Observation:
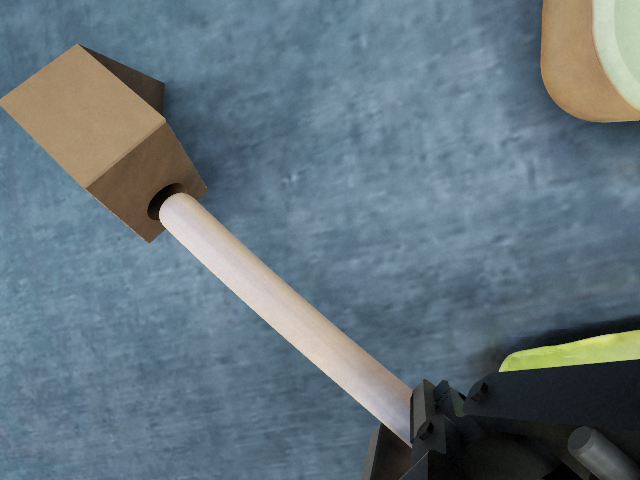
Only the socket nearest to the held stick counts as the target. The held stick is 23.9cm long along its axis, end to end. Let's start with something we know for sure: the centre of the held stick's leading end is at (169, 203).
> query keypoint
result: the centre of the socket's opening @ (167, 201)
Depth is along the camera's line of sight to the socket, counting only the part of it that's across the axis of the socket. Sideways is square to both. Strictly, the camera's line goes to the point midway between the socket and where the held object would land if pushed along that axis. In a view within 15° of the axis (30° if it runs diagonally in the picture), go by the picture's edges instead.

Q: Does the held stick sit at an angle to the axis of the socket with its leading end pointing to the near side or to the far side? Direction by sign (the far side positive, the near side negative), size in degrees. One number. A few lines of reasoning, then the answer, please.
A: Leading end at (169, 203)
50 mm back along its center line: (267, 291)
If it were straight, that would be at (262, 290)
The difference has a component of 6.0 px to the far side
At about 0.81 px/mm, that's 6.0 / 0.81 = 7.4 mm
Its tail end leans asin(7.4 / 50) = 9° that way, so its leading end points to the near side
Answer: -9
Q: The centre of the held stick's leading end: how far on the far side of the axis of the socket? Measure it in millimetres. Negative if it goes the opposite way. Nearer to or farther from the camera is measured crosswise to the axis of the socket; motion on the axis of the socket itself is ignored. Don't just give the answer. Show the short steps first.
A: Leading end at (169, 203), socket at (167, 201)
Gap along the axis ≈ 1.3 mm
Pushed straight in, it lands at (167, 201)
Its miss has a component of 0.4 px to the near side
Scale that way ≈ 1.53 px/mm
Offset = 0.4 / 1.53 = 0.3 mm
Answer: -0.3
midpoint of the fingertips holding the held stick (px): (421, 434)
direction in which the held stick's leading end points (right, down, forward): [-0.75, -0.65, 0.12]
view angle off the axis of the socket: 57 deg
